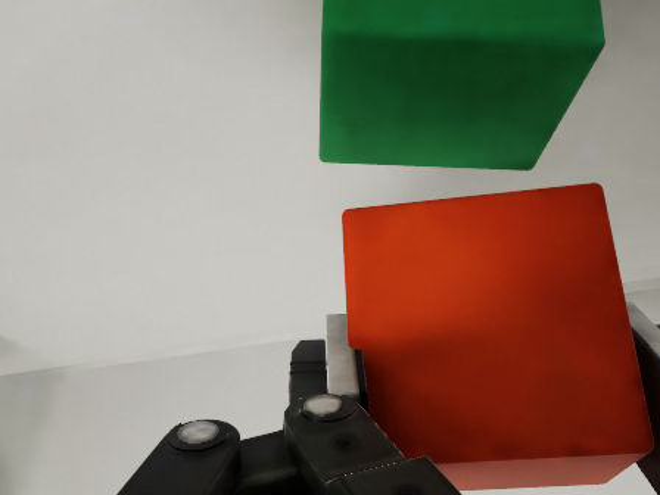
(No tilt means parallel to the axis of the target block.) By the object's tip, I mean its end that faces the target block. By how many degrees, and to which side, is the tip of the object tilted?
4.5° to the left
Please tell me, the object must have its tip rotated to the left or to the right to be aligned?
To the right.
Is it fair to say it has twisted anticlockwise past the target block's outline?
Yes
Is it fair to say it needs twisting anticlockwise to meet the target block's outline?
No
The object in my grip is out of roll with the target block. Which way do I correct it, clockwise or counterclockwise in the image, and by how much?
Clockwise, by 10.5°.
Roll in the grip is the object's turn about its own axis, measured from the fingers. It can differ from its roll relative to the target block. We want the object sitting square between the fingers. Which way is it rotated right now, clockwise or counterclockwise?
Right now it's rotated counterclockwise, by 7.9°.
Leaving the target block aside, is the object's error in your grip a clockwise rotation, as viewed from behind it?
No
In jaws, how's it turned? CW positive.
-7.9°
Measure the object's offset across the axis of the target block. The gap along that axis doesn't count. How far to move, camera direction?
24.0 mm toward the camera.
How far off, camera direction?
24.0 mm too far from the camera.
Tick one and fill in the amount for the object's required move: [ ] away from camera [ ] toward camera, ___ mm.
Toward camera, 24.0 mm
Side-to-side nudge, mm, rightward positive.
-4.7 mm
